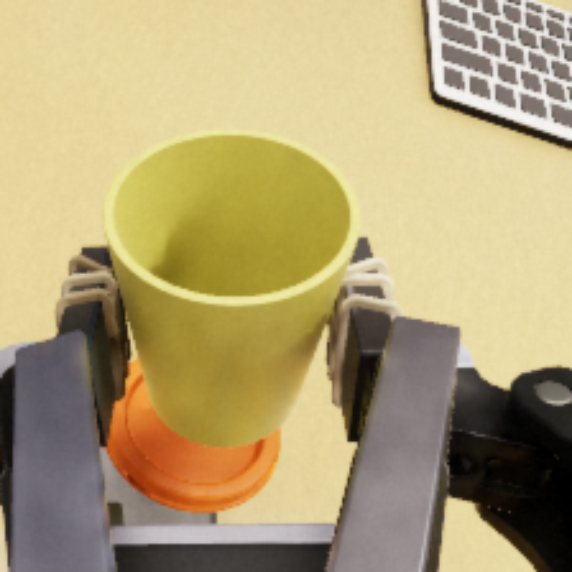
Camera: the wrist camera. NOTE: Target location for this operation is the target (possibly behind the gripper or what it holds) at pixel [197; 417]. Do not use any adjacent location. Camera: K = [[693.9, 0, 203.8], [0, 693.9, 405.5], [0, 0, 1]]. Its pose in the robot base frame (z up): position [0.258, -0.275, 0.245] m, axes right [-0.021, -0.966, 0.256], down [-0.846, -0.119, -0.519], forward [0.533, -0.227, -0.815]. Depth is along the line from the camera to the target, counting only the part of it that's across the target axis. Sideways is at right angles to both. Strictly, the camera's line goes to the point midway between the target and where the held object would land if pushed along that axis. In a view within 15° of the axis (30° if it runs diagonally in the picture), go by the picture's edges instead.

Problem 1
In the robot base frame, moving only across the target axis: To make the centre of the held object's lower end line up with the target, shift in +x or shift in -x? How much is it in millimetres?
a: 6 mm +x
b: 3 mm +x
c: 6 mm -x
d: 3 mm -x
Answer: a
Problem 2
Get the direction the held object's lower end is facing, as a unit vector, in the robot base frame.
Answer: [-0.02, -0.25, -0.97]
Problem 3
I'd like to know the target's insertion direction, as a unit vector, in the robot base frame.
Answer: [0.00, 0.00, -1.00]
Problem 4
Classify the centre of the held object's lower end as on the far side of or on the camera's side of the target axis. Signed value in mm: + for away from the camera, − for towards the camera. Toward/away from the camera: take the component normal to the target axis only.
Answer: -6
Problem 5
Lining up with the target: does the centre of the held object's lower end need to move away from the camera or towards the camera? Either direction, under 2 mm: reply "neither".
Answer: away
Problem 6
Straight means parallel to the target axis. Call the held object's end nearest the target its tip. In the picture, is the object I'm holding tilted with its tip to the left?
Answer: No
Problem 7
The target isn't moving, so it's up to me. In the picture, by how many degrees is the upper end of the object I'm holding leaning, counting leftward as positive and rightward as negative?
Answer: 14°
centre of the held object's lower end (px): (222, 383)
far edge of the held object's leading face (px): (248, 329)
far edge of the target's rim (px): (222, 367)
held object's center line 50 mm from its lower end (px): (230, 224)
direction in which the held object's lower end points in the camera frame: [-0.01, 0.55, 0.84]
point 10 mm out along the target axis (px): (206, 398)
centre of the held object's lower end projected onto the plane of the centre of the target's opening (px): (196, 436)
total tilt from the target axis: 14°
